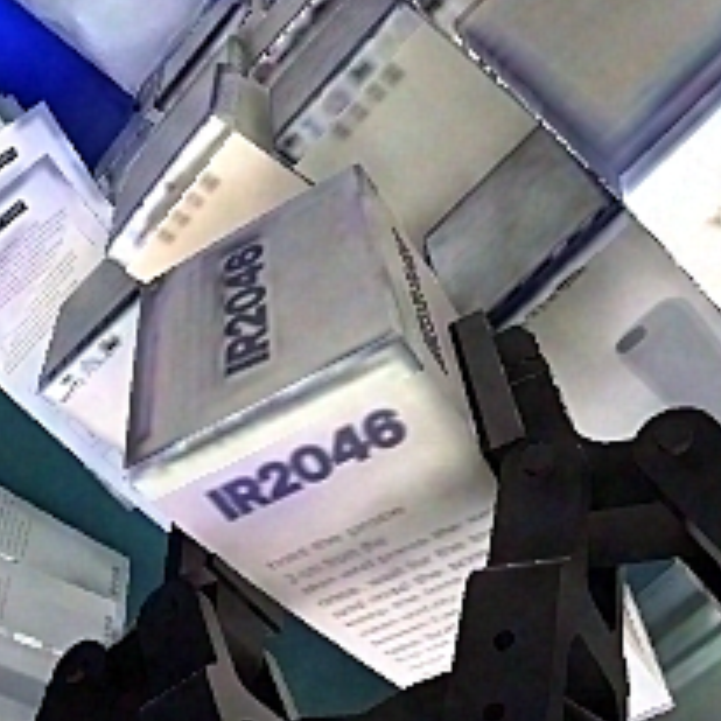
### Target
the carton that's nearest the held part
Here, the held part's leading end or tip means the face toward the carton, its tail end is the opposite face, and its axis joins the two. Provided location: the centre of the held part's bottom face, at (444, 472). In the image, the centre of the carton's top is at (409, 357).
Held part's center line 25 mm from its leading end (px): (467, 556)
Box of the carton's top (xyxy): [100, 112, 645, 518]
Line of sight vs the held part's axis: 51°
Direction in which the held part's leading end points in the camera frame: [-0.18, -0.64, 0.75]
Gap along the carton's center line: 45 mm
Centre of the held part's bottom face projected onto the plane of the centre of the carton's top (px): (412, 363)
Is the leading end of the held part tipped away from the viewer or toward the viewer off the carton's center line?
Toward
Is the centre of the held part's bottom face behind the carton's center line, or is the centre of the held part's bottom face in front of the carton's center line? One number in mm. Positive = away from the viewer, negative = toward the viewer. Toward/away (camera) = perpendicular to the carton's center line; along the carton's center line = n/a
3
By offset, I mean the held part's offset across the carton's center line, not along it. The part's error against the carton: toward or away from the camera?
Away
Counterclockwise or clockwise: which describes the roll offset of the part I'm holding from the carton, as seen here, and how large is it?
Clockwise, 19°.
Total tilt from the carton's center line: 6°
